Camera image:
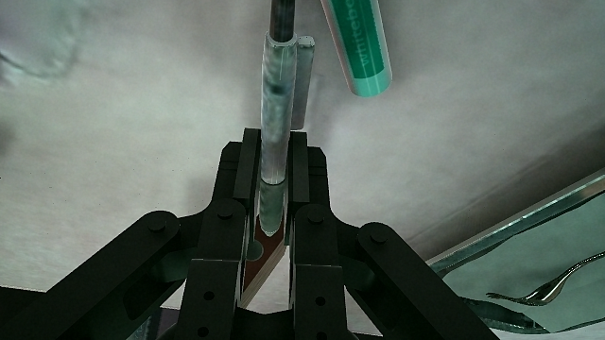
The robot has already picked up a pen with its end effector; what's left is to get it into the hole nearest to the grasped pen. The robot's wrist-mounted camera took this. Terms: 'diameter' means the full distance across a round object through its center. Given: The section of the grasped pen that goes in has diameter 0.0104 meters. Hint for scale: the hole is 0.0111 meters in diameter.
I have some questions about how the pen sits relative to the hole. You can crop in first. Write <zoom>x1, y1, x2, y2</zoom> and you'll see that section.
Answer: <zoom>210, 170, 320, 280</zoom>
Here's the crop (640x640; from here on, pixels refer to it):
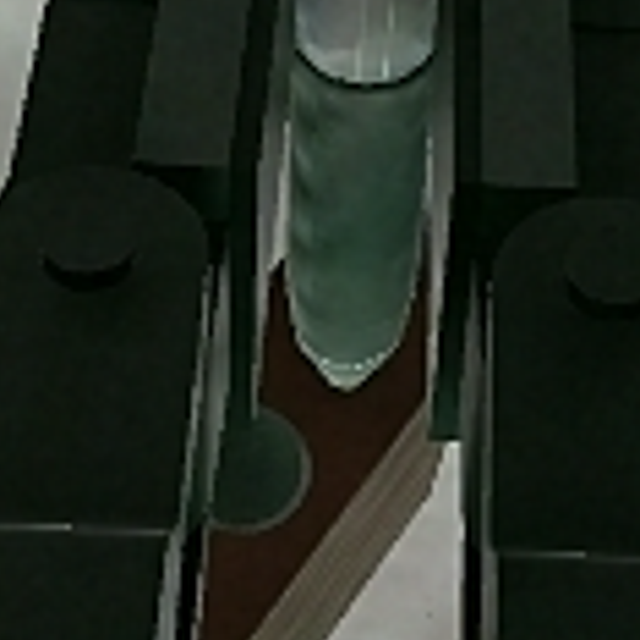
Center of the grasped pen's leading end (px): (345, 373)
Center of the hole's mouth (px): (240, 467)
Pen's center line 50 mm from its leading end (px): (363, 49)
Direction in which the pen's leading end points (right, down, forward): [-0.08, 0.56, 0.83]
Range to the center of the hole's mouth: 24.5 cm
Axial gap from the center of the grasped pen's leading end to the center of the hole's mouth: 19 mm
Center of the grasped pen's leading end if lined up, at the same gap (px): (259, 369)
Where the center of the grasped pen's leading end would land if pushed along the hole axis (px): (321, 470)

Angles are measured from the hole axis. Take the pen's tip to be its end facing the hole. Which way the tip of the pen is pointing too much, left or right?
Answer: It points too much to the right.

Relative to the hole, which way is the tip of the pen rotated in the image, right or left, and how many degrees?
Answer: Right, 5 degrees

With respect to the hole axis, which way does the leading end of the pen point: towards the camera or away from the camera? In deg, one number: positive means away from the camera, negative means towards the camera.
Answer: +2

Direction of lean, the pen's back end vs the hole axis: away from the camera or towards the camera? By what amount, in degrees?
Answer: Towards, 2°

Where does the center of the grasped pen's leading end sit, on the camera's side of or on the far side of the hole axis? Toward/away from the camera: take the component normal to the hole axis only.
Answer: Far side

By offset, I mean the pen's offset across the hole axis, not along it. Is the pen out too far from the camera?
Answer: Yes
